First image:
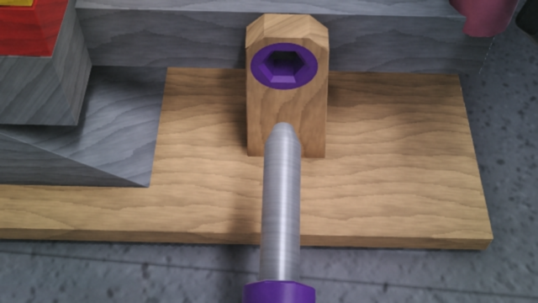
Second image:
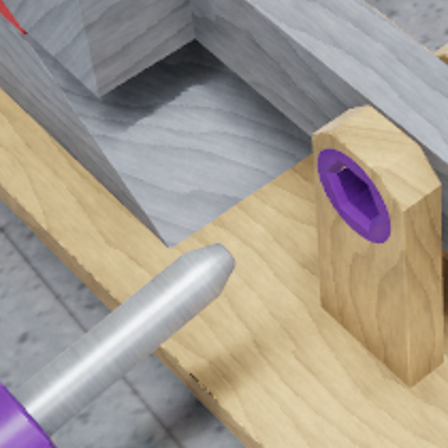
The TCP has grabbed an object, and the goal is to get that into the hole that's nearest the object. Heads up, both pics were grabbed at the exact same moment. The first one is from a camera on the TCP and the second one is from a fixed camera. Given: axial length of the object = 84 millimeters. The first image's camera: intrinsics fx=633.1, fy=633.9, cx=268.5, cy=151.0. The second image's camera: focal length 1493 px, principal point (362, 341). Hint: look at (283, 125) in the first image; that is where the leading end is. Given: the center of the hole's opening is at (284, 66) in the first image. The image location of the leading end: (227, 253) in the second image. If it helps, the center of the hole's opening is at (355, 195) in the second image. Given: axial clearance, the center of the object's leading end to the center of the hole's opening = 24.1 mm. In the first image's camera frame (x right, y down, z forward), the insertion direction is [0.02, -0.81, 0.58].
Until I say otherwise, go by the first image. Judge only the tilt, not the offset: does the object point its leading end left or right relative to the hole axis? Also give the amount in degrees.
1° right
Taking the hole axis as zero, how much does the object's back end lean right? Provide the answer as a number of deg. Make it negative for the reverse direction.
-1
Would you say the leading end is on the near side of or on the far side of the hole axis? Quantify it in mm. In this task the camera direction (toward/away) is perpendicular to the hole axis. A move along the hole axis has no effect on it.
6.5 mm to the near side
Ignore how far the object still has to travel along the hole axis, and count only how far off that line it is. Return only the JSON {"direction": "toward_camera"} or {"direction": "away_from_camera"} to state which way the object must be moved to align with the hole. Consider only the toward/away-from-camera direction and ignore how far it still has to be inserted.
{"direction": "away_from_camera"}
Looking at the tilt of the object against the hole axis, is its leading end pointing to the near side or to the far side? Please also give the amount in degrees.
10° to the near side
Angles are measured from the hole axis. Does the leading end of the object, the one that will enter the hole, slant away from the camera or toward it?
toward
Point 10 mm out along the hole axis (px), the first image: (284, 96)
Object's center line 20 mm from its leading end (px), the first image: (280, 211)
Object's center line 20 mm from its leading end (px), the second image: (120, 342)
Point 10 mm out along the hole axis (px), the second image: (305, 230)
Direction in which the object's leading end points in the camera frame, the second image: [0.74, -0.64, 0.21]
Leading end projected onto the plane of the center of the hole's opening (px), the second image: (353, 166)
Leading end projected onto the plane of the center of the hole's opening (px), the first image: (283, 47)
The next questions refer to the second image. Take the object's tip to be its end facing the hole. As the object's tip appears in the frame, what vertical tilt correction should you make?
Tip tilted down
